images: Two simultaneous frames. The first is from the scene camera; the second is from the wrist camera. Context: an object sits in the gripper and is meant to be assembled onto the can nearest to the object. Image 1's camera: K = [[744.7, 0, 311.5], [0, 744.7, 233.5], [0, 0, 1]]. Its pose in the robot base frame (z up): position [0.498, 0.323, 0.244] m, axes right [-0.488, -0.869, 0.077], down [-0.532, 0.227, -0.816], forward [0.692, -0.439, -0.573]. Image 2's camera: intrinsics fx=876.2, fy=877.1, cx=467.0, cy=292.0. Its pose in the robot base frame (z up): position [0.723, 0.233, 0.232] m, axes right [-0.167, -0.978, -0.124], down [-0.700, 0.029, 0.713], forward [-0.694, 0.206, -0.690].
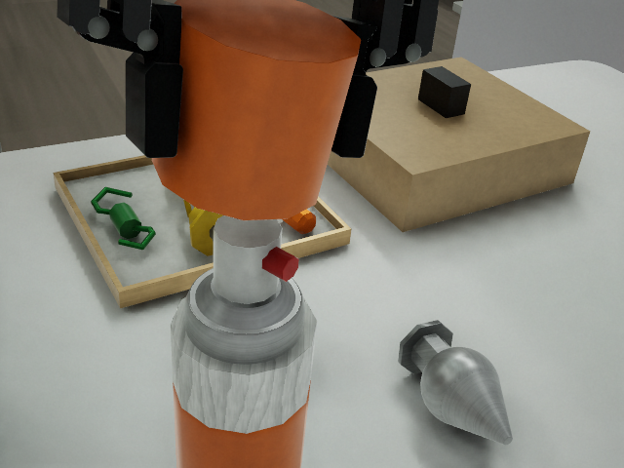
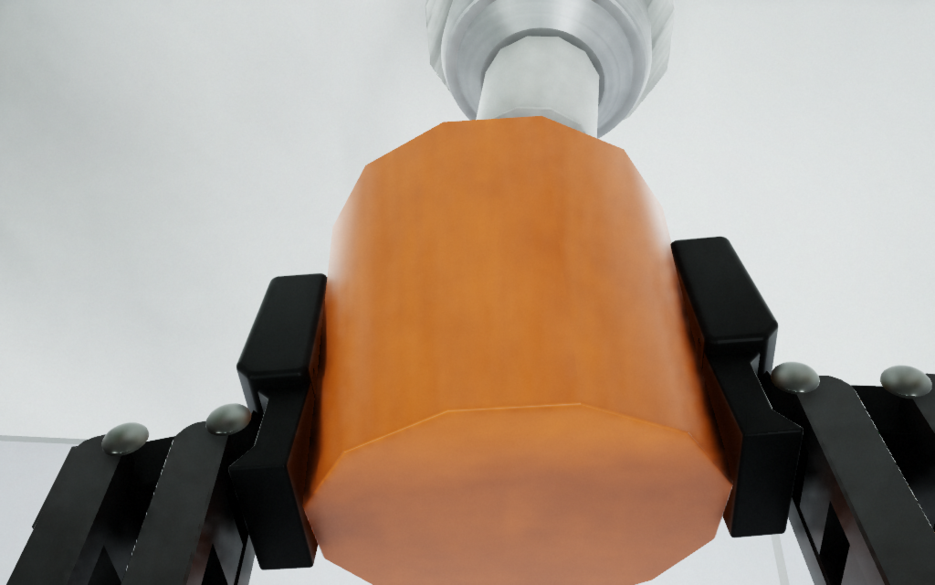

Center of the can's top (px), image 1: (248, 227)
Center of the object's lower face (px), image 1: (238, 172)
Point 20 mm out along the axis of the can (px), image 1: (250, 163)
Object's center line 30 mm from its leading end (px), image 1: (261, 62)
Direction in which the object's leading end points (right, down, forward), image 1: [-0.23, 0.80, 0.55]
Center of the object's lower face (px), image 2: (498, 246)
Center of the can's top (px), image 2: (533, 160)
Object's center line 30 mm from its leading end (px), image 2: (511, 441)
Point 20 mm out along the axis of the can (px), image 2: (521, 254)
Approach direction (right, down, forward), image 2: [0.12, -0.71, 0.69]
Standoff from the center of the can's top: 18.1 mm
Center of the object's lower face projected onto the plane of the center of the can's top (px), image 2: (510, 162)
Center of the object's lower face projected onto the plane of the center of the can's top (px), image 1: (237, 230)
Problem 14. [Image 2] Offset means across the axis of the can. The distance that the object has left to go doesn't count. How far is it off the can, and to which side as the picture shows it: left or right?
3.2 mm to the left
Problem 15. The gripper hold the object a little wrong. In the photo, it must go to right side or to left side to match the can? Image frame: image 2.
Right side
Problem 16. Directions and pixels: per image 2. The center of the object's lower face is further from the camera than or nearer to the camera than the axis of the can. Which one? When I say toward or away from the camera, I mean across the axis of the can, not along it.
Further
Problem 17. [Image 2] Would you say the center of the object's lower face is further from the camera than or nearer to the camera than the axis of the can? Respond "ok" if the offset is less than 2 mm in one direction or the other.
ok
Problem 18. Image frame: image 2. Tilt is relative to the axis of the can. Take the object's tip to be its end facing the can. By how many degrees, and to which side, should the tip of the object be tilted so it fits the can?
9° to the right
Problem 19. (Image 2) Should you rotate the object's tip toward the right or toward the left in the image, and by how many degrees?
Toward the right, 9°
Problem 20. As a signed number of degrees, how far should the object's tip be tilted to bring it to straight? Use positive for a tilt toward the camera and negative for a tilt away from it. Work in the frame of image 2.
-2°
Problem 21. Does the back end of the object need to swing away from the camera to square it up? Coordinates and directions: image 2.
No
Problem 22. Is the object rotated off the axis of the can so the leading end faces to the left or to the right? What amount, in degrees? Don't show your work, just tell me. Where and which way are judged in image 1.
Left, 9 degrees
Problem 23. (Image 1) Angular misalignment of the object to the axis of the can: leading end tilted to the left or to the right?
Left
